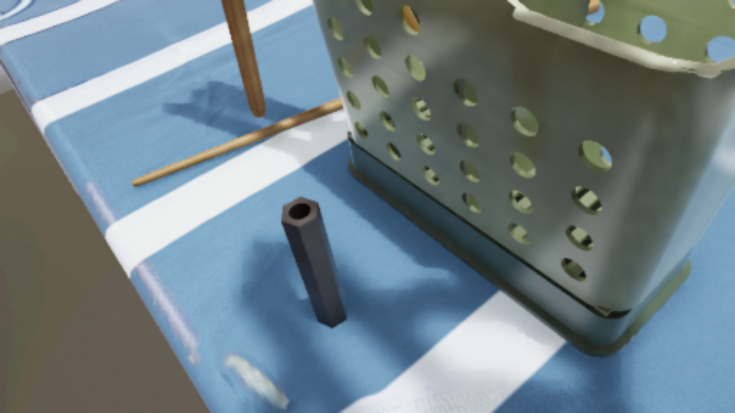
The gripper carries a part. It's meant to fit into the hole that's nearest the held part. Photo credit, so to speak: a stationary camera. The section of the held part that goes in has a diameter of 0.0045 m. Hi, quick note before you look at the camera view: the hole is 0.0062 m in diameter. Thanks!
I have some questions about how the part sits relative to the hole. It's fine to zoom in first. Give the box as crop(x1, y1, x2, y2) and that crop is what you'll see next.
crop(90, 0, 440, 350)
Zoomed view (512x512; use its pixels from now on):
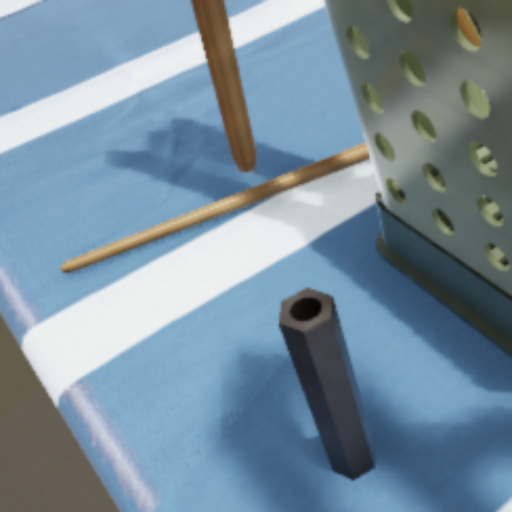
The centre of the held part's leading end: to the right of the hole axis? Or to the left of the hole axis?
Left
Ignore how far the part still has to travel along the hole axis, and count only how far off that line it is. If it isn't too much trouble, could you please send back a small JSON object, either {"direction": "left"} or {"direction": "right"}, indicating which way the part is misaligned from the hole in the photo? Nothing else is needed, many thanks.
{"direction": "left"}
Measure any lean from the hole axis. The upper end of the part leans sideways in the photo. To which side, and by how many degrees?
Right, 4.4°
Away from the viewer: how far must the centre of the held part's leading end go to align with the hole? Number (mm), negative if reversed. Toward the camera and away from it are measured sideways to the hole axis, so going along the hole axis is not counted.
0.5
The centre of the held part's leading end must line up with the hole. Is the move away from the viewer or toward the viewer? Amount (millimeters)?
0.5 mm away
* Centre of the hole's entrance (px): [305, 309]
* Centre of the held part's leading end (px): [247, 169]
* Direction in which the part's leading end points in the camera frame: [0.05, 0.70, 0.71]
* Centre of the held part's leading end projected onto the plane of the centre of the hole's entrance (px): [296, 314]
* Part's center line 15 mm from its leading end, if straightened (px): [219, 85]
